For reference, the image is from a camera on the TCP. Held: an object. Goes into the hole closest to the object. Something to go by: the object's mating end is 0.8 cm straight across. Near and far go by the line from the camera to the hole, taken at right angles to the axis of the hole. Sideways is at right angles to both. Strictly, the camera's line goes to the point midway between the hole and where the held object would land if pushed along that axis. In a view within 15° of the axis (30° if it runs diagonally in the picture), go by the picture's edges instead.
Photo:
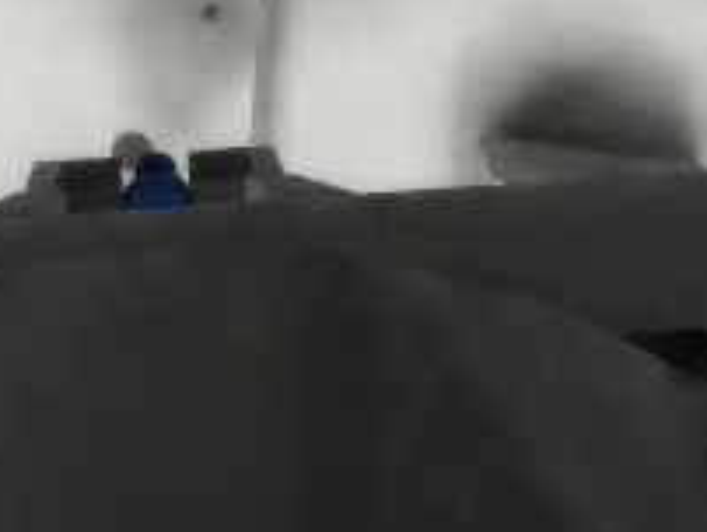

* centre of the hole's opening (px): (131, 151)
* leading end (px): (155, 171)
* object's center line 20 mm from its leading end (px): (157, 205)
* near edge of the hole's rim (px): (140, 134)
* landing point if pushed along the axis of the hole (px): (164, 152)
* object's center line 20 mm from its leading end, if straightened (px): (132, 220)
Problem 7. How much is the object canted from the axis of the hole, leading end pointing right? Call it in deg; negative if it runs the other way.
-7
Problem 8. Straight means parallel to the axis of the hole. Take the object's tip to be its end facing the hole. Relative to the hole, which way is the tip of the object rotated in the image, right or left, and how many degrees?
Left, 7 degrees
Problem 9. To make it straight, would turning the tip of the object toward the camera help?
Yes
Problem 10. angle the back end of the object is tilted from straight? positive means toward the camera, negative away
+12°
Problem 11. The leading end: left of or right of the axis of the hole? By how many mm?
right, 6 mm
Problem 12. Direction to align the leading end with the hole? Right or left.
left
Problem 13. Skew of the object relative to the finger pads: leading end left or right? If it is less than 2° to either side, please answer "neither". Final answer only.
neither
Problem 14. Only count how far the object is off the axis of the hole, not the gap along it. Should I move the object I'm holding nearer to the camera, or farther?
I should move it farther.
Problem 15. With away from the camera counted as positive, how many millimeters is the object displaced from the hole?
-3 mm
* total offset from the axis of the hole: 7 mm
